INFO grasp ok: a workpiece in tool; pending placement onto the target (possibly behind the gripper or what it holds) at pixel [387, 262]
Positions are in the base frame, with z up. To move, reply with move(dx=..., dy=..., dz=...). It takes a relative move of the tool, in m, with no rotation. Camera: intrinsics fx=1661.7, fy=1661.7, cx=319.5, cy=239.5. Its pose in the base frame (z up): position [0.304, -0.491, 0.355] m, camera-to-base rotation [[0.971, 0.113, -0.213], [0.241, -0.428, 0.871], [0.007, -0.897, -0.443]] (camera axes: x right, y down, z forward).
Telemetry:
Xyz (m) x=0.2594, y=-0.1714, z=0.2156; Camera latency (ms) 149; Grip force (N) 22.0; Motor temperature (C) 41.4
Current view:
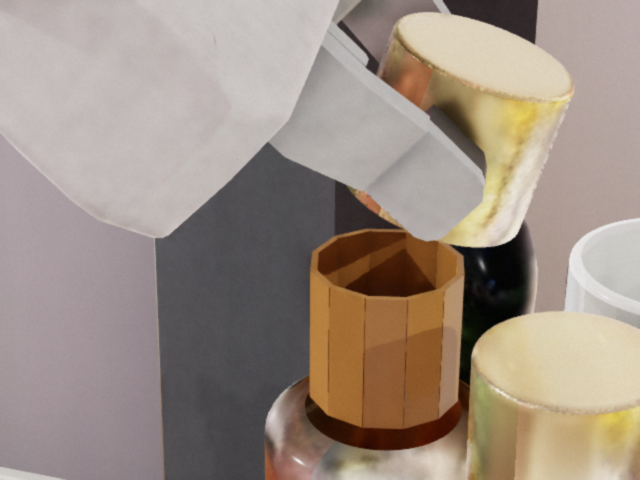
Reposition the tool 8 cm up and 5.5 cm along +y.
move(dx=0.0000, dy=0.0550, dz=0.0800)
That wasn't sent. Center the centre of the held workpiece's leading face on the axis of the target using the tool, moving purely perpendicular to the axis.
move(dx=-0.0088, dy=-0.0009, dz=0.0000)
